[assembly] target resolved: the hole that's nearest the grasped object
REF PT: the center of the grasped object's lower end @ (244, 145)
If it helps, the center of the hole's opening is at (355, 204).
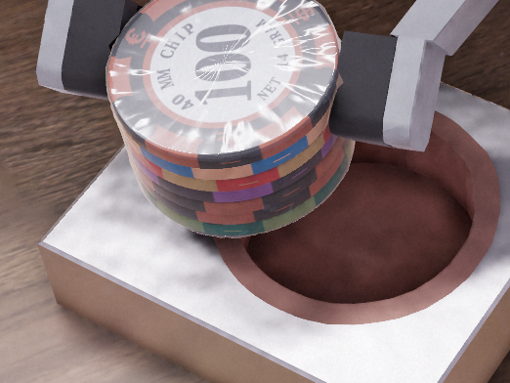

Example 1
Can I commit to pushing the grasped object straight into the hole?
Not yet. Swing the grasped object's tail end 2° right and 3° farther from the camera, pivoting on its leading end. Move the grasped object 18 mm right and 11 mm closer to the camera. Then push it straight in.
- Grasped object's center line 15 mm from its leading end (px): (231, 96)
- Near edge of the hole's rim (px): (372, 302)
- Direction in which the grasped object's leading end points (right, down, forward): [0.14, 0.58, 0.80]
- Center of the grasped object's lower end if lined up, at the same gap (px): (351, 174)
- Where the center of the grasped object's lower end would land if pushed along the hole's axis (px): (249, 175)
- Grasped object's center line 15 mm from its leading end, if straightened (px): (233, 91)
